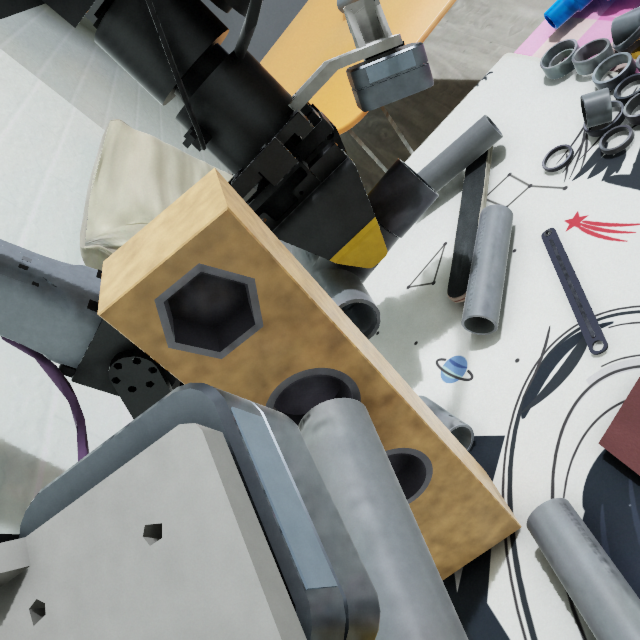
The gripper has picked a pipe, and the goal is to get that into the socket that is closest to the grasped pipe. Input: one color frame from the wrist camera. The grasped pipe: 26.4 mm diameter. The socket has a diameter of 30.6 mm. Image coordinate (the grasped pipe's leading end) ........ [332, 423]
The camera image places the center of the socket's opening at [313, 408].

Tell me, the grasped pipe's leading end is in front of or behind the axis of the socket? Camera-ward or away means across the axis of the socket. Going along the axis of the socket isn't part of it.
behind
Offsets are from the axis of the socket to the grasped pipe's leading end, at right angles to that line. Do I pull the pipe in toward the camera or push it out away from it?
Pull it in toward the camera, 2.6 mm.
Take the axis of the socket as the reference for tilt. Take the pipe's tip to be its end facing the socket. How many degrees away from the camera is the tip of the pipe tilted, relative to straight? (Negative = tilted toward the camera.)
-8.8°
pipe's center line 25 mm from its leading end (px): [354, 479]
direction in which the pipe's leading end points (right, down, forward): [-0.27, -0.62, 0.73]
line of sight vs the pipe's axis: 51.9 deg
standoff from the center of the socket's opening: 8.2 mm
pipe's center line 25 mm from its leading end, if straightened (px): [352, 472]
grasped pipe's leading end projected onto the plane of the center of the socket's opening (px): [327, 408]
